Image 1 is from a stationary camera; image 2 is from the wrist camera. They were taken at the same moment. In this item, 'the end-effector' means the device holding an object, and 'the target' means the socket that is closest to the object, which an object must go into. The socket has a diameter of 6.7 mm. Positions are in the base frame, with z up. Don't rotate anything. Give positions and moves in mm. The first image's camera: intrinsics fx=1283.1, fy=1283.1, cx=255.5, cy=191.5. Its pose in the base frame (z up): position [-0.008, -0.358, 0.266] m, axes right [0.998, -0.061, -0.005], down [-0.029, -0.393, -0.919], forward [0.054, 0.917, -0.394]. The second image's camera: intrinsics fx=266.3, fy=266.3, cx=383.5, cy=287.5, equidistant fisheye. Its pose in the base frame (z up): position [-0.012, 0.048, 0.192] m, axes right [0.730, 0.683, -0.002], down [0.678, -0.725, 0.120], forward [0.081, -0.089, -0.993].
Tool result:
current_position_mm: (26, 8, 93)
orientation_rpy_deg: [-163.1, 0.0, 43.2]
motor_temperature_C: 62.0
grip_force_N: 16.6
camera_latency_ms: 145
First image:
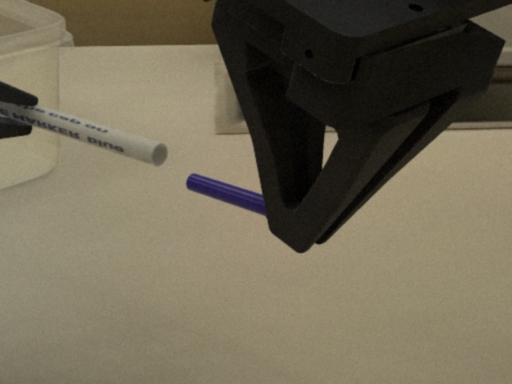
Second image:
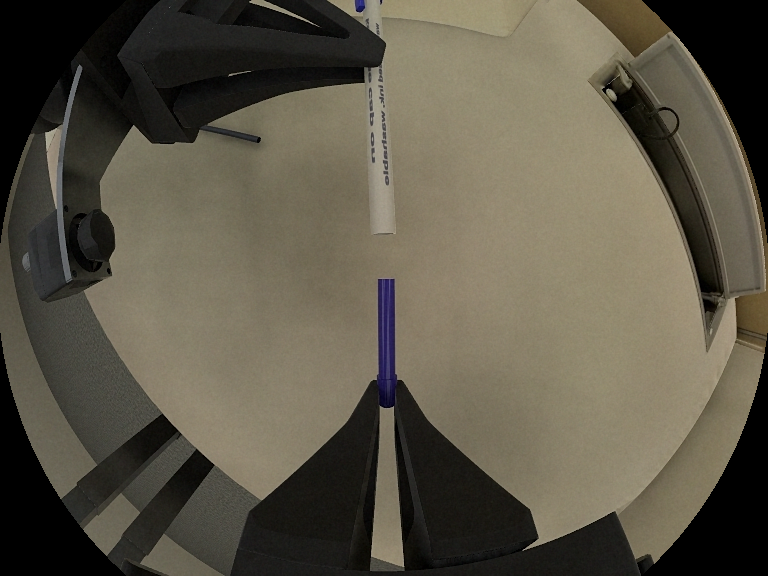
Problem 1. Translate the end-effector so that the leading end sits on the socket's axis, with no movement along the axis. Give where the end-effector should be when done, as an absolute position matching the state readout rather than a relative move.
(26, 8, 99)
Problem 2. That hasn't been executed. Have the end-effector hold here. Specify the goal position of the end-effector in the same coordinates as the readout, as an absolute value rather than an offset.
(26, 8, 93)
